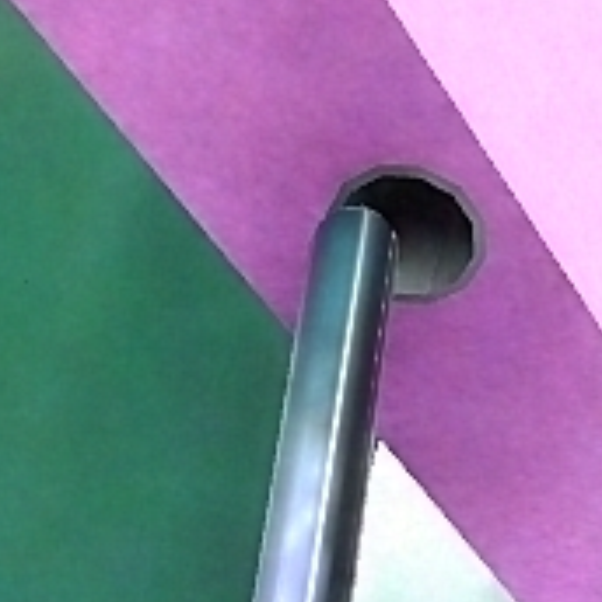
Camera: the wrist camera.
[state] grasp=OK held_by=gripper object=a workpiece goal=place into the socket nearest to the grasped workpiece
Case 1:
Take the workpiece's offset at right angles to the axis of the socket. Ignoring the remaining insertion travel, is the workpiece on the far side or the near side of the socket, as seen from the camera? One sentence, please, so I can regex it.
It is on the near side.
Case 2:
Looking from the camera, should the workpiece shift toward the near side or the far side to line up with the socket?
Far side
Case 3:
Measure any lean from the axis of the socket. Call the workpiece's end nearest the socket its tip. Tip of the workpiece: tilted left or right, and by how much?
Left by 7°
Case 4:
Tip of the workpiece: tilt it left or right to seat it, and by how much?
Right by 7°
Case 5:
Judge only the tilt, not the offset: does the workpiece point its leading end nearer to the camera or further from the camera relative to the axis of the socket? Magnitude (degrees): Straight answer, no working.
1 deg further
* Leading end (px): x=356, y=232
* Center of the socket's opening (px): x=405, y=237
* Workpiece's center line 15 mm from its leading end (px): x=329, y=420
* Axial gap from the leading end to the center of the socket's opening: 2.2 mm
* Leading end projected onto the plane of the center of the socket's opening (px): x=364, y=207
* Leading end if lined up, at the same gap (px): x=397, y=262
